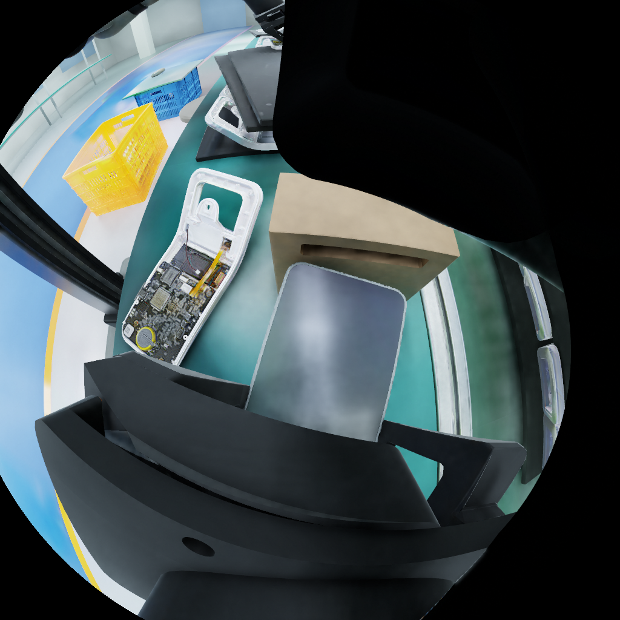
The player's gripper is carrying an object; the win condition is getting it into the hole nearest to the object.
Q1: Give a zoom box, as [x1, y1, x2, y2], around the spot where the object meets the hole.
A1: [220, 170, 520, 470]
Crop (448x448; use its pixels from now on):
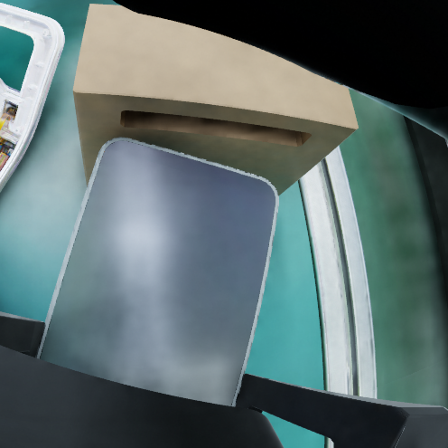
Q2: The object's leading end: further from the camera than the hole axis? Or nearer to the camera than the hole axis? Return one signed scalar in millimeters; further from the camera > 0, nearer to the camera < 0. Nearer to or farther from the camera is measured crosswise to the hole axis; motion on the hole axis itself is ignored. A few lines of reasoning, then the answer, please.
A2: Leading end at [194, 160], hole at [220, 128]
Gap along the axis ≈ 8.3 mm
Pushed straight in, it lands at [194, 142]
Its miss has a component of 13.3 px further from the camera
Scale that way ≈ 1.27 px/mm
Offset = 13.3 / 1.27 = 10.5 mm
Answer: 10.5
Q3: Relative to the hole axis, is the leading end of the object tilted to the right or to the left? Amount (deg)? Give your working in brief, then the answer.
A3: Leading end at [194, 160]
50 mm back along its center line: [163, 285]
If it were straight, that would be at [193, 289]
The difference has a component of 29.5 px to the left
At about 2.8 px/mm, that's 29.5 / 2.8 = 10.5 mm
Its back end leans asin(10.5 / 50) = 12° that way, so its leading end points to the right
Answer: right, 12°
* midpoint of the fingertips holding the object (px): [141, 368]
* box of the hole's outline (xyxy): [120, 109, 313, 147]
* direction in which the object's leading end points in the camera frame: [0.26, -0.92, 0.28]
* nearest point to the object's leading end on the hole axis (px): [221, 147]
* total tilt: 12°
